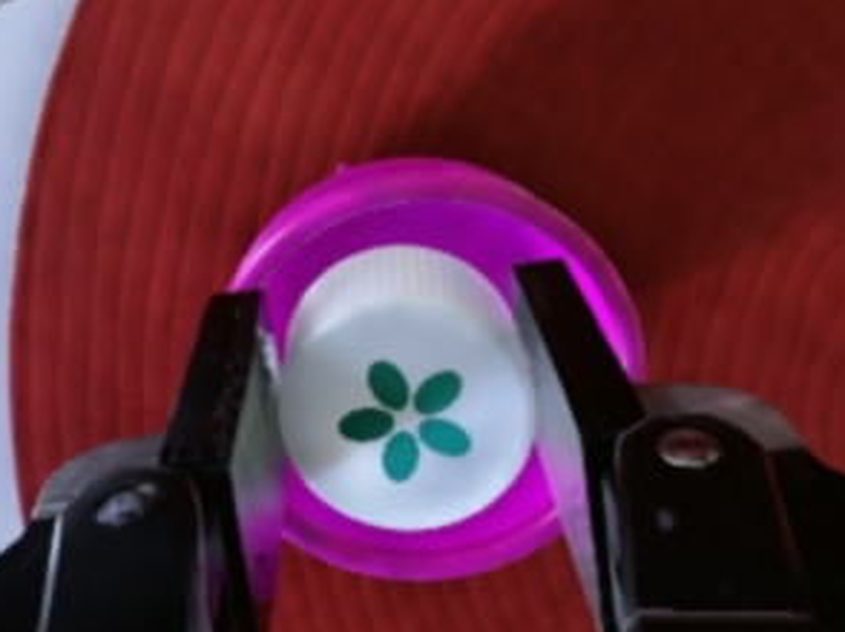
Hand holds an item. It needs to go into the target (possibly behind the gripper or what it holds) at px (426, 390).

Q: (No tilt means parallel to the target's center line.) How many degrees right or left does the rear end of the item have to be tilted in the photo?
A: 3.6° right.
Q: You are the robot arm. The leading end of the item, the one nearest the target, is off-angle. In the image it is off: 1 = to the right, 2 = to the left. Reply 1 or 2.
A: 1
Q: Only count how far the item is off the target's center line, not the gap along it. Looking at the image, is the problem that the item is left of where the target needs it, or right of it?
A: It's left of it.
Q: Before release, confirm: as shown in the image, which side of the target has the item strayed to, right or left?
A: Left
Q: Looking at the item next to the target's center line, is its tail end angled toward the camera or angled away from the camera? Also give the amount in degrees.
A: Toward, 1.3 degrees
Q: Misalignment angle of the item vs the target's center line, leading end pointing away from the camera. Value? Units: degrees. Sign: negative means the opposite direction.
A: 1.3
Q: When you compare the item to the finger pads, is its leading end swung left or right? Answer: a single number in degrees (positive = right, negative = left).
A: 0.0
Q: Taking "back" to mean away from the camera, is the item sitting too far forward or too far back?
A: too far forward
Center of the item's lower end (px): (401, 352)
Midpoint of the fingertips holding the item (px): (399, 345)
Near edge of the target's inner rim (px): (382, 206)
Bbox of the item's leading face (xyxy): [285, 242, 518, 457]
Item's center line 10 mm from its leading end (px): (405, 392)
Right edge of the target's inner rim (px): (623, 345)
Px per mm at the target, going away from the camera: 6.8
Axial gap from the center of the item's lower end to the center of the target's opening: 4.8 mm
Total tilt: 3.9 degrees
